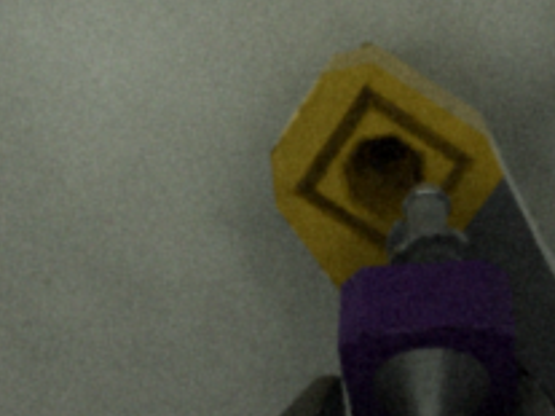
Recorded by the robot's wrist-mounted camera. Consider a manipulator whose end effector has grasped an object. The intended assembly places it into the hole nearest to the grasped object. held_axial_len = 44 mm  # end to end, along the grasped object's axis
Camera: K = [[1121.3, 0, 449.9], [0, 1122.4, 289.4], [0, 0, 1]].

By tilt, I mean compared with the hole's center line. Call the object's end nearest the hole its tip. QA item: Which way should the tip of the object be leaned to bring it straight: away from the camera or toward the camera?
The tip should be leaned 26° away from the camera.
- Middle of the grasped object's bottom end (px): [426, 194]
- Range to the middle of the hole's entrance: 17.2 cm
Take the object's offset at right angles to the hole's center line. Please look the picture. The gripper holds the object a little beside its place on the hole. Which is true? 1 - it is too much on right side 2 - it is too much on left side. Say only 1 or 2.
1
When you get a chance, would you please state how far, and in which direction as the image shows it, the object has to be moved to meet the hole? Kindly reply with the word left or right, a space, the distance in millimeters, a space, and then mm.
left 6.3 mm
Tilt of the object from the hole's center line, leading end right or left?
Left
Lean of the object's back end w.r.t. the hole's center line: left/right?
Right
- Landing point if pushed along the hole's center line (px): [426, 173]
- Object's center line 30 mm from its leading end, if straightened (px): [426, 267]
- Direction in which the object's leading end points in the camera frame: [-0.03, -0.74, 0.67]
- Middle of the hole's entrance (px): [384, 176]
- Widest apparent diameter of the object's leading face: 44 px
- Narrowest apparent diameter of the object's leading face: 32 px
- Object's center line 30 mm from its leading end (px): [430, 358]
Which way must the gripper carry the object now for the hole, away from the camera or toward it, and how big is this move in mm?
Away from the camera, 1.0 mm.
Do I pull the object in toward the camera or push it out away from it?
Push it out away from the camera, 1.0 mm.
